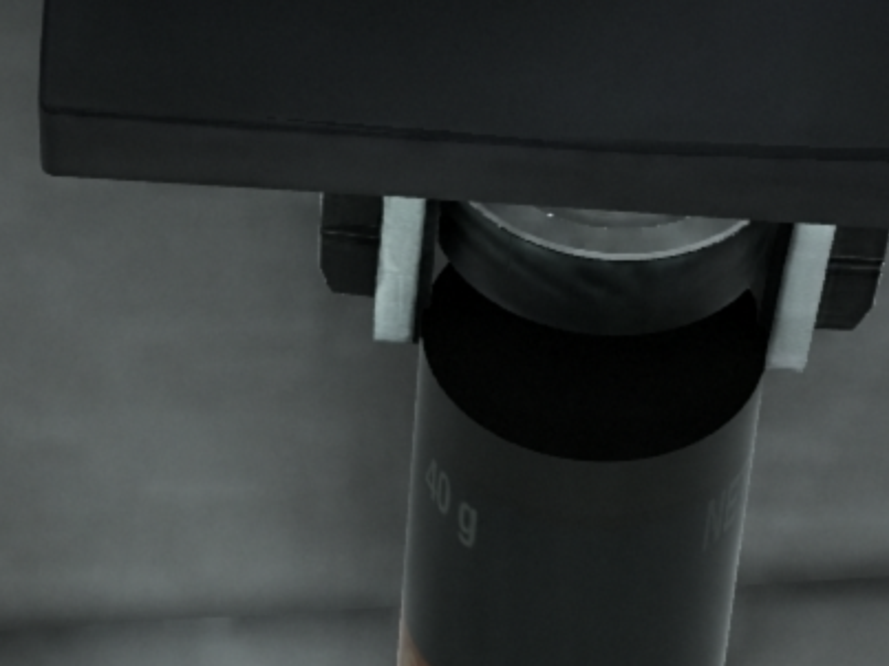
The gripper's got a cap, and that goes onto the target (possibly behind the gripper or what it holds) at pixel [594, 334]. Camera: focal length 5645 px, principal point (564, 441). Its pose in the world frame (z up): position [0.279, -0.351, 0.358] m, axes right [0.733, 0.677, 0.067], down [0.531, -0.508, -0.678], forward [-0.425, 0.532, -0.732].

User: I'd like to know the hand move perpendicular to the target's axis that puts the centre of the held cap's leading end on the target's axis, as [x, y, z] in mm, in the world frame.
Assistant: [7.6, -8.8, 0.0]
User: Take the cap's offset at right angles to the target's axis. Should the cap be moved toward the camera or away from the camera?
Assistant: toward the camera
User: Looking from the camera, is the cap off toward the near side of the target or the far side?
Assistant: Far side
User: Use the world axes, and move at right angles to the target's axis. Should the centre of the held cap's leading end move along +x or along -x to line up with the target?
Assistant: +x
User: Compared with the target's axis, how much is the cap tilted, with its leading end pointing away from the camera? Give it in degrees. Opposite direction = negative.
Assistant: -1
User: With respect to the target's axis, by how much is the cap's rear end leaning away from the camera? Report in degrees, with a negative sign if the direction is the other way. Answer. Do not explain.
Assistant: 1
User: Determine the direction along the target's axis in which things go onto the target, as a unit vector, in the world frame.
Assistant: [0.00, 0.00, -1.00]
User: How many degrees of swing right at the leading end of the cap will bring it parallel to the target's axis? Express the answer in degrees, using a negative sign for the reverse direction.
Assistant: 1
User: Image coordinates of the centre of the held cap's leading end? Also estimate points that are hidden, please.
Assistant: (602, 211)
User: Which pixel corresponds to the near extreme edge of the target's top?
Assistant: (581, 462)
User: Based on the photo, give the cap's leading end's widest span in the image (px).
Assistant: 347 px
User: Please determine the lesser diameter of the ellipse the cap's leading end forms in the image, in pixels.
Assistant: 241 px
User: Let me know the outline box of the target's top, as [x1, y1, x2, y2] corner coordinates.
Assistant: [419, 210, 767, 463]
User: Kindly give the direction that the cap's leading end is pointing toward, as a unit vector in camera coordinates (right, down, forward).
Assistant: [-0.08, 0.68, 0.73]
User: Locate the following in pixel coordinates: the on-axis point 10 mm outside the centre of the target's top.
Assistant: (600, 273)
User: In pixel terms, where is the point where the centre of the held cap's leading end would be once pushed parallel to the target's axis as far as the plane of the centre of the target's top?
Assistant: (597, 262)
